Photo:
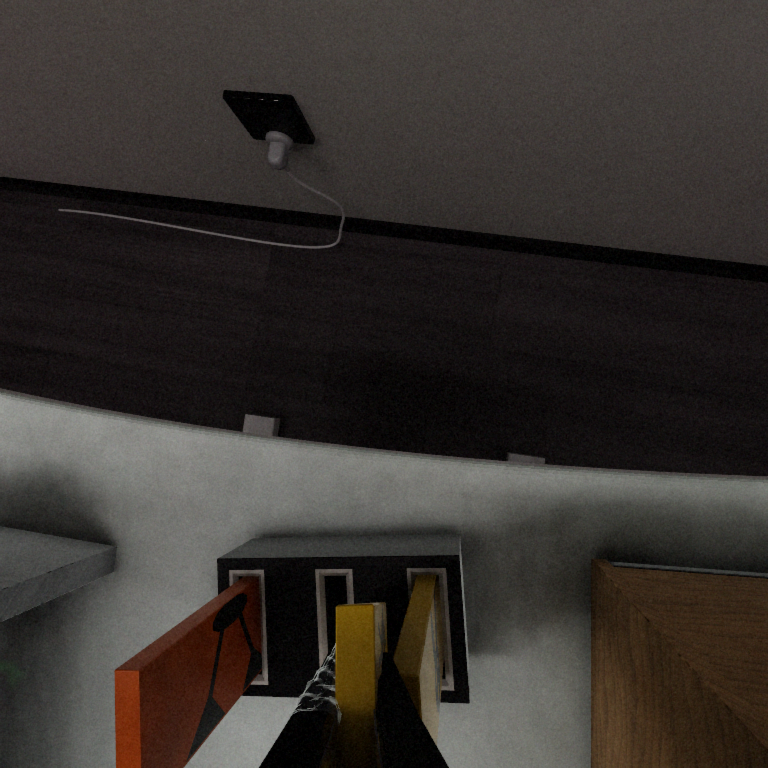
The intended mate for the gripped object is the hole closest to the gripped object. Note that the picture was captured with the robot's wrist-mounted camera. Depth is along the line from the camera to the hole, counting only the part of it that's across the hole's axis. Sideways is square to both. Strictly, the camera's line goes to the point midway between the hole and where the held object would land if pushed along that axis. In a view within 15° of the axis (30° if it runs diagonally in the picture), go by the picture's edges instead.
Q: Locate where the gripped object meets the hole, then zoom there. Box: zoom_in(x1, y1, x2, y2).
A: zoom_in(160, 438, 490, 768)
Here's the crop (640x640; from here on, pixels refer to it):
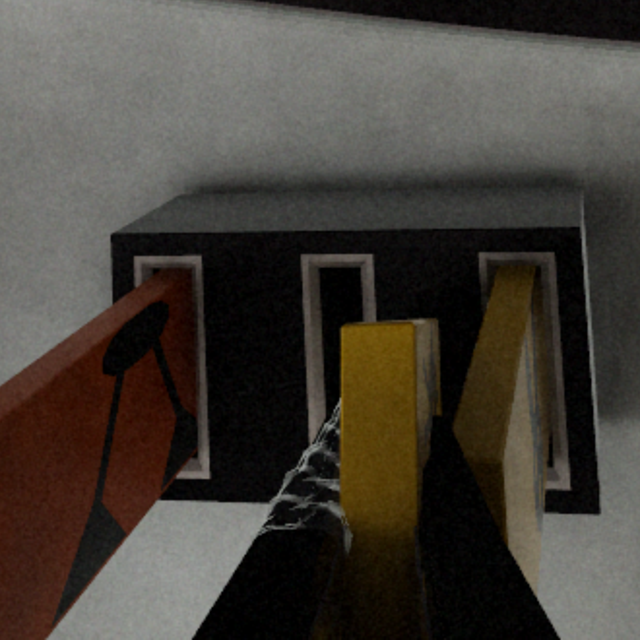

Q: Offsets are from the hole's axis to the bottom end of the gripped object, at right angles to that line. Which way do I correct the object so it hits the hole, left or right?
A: left

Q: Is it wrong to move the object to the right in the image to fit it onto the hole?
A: Yes

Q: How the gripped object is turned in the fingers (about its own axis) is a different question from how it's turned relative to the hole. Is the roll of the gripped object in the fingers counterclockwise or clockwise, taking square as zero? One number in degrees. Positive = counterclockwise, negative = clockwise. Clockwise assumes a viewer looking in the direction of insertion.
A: 0.7

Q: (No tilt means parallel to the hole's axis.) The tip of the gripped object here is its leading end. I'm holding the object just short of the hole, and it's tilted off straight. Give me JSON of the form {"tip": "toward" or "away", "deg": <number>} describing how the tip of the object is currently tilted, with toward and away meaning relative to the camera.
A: {"tip": "away", "deg": 21.6}

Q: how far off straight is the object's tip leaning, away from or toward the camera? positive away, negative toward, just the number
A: +21.6°

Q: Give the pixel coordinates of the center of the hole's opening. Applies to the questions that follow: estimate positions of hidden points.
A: (342,367)

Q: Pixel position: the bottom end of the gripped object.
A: (421,425)

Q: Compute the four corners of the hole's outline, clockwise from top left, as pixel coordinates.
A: (309,264), (363,263), (375,473), (320,472)

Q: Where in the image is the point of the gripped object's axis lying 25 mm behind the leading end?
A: (415,443)

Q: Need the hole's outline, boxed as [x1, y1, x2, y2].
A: [309, 263, 375, 473]

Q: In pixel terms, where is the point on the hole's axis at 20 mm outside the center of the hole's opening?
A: (310,419)

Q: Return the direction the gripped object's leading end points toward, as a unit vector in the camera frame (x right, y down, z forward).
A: [0.03, 0.41, 0.91]

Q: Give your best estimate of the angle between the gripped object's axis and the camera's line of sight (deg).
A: 5.8

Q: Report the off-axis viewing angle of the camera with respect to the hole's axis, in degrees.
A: 27.0

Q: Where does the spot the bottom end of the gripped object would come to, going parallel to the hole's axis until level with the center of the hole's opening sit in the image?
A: (429,405)

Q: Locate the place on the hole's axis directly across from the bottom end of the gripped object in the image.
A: (331,385)

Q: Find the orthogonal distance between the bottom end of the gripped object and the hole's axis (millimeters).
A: 17
